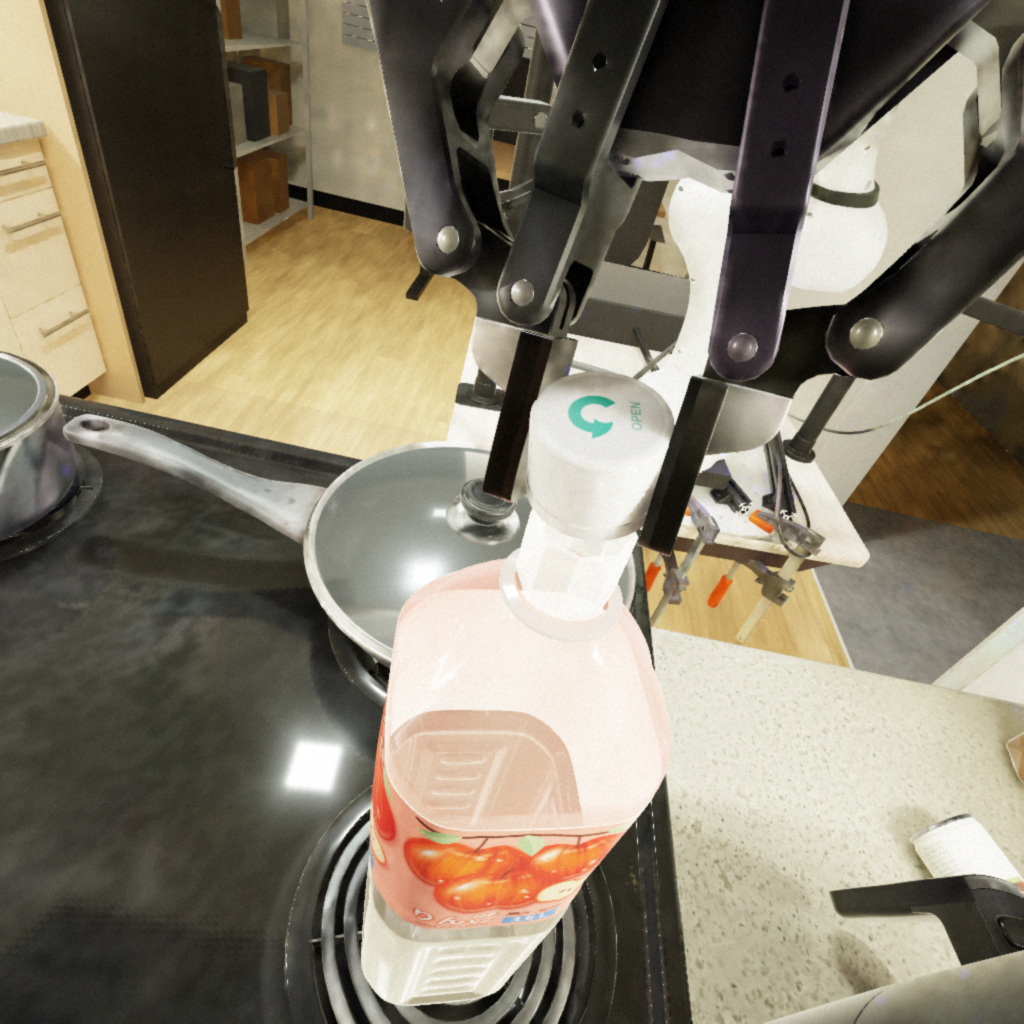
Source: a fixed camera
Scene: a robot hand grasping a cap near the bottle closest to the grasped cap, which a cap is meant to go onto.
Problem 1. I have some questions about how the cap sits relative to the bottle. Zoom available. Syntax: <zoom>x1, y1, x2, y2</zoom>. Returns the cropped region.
<zoom>470, 400, 700, 630</zoom>
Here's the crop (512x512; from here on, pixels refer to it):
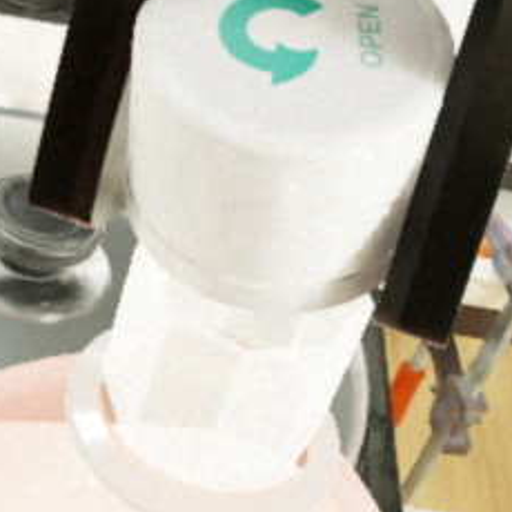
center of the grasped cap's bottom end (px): (270, 195)
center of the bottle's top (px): (254, 273)
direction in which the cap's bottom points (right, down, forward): [0.01, 0.62, 0.78]
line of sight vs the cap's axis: 42°
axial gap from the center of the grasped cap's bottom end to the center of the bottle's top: 6.5 mm
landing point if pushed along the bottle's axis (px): (254, 240)
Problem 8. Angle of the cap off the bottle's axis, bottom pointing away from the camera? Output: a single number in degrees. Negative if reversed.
13
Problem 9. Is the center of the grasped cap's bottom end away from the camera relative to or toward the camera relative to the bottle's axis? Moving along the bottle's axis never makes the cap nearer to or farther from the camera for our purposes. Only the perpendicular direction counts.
away
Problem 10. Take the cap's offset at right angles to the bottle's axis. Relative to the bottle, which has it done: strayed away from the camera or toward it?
away
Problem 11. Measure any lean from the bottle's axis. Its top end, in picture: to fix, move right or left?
right
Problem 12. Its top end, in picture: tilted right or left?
left
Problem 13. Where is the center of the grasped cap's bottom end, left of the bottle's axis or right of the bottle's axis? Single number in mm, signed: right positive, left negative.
-1.2
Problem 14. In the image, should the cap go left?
No
